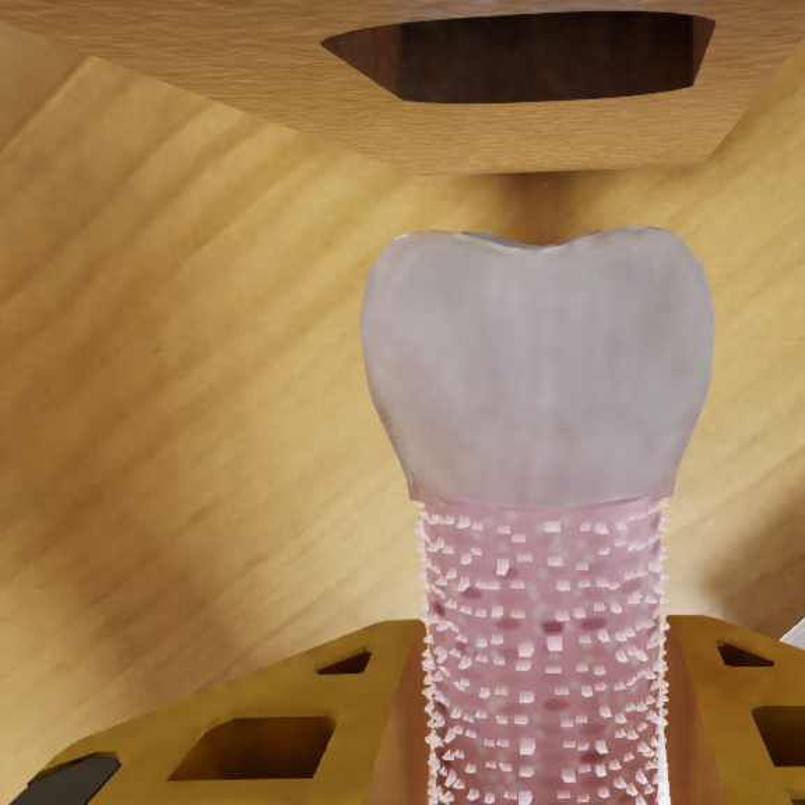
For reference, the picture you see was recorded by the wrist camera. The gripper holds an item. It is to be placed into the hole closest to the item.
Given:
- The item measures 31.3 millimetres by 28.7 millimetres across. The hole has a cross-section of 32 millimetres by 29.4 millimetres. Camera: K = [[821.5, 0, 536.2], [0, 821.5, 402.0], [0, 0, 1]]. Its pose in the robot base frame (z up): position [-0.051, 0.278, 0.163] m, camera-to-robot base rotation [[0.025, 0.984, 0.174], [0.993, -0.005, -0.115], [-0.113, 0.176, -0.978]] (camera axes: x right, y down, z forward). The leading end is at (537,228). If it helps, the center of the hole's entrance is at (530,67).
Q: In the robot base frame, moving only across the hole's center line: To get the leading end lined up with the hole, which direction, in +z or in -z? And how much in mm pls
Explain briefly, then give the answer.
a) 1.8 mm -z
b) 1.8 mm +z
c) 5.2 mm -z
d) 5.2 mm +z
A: Move right ≈ -0.3 mm, along [0.00, 0.99, -0.11]
Move away from the camera ≈ -1.8 mm, along [0.00, -0.11, -0.99]
z: -0.3 × -0.11 + -1.8 × -0.99 = 1.8 mm
Answer: b
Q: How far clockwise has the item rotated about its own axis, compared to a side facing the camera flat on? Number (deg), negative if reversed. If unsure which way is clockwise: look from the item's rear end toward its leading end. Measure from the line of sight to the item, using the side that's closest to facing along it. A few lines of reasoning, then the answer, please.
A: Across its leading end, its midline runs from (414,230) to (662,225)
Square to the camera, that would run from (413,230) to (662,225)
So it's rolled about 1° counterclockwise
Answer: -1
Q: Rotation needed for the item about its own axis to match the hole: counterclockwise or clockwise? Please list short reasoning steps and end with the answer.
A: Across its leading end, its midline runs from (414,230) to (662,225)
Matched to the hole, that would run from (416,230) to (663,225)
So it's rolled about 5° clockwise
Answer: Counterclockwise
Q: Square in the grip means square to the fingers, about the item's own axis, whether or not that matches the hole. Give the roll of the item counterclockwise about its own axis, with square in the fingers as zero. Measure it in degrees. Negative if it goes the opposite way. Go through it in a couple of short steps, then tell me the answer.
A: Across its leading end, its midline runs from (414,230) to (662,225)
Square in the fingers, that would run from (413,230) to (662,225)
So it's rolled about 1° counterclockwise
Answer: 1
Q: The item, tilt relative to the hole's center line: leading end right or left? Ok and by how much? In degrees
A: 0 degrees
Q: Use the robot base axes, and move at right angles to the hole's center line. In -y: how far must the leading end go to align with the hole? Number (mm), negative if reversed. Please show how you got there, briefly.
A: Move right ≈ -0.3 mm, along [0.00, 0.99, -0.11]
Move away from the camera ≈ -1.8 mm, along [0.00, -0.11, -0.99]
y: -0.3 × 0.99 + -1.8 × -0.11 = -0.1 mm
Answer: 0.1
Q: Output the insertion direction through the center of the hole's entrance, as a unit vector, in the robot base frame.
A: [-1.00, 0.00, 0.00]
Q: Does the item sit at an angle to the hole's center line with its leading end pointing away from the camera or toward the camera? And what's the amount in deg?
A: 1 degree toward
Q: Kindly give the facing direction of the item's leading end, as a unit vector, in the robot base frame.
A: [-1.00, 0.01, 0.02]
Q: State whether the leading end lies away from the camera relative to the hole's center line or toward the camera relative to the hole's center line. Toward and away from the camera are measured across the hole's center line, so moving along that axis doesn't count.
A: Away
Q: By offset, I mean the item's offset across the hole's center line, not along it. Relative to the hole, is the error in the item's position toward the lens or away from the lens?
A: Away from the lens
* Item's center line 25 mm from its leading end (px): (542,489)
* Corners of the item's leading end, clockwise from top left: (377,229), (689,222), (644,227), (438,231)
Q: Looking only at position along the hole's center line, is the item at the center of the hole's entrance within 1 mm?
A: No
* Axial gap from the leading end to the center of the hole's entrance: 13.6 mm
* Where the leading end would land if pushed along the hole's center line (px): (534,72)
